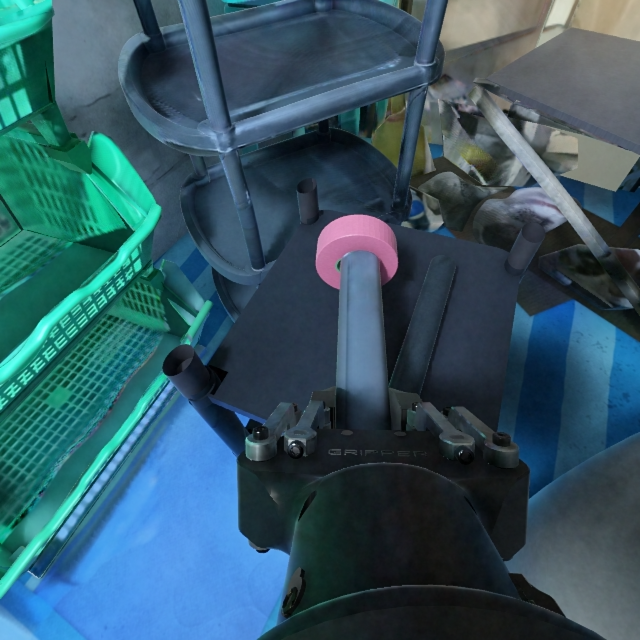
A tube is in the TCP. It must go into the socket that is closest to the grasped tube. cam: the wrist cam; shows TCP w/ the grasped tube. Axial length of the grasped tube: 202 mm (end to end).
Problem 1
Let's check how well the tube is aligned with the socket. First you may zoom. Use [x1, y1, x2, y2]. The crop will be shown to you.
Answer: [250, 190, 440, 380]
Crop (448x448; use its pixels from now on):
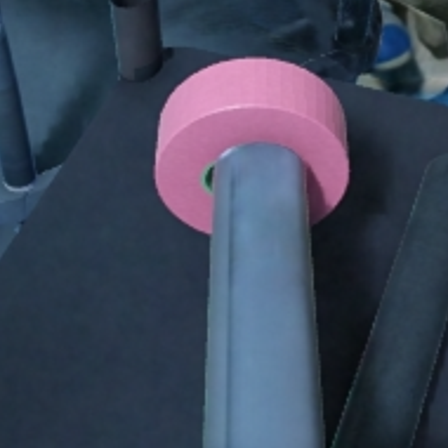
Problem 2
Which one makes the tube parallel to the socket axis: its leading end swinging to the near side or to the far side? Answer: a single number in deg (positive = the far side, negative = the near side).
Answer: -9
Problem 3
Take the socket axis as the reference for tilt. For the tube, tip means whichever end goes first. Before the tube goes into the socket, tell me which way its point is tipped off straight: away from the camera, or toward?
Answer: Away
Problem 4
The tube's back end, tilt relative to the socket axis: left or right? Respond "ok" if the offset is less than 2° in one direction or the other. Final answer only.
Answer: ok
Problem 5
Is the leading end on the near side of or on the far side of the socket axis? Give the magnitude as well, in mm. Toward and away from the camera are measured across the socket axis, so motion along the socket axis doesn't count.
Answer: 10 mm to the near side
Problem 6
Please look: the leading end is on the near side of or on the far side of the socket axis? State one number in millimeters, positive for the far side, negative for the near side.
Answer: -10
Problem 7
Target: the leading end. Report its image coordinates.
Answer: (259, 168)
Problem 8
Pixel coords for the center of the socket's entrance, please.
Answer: (251, 179)
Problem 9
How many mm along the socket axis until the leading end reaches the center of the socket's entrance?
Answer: 5 mm
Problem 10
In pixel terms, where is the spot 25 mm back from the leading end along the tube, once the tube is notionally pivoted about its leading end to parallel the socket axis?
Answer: (259, 220)
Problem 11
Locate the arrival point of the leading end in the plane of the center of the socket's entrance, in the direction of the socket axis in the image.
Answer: (259, 160)
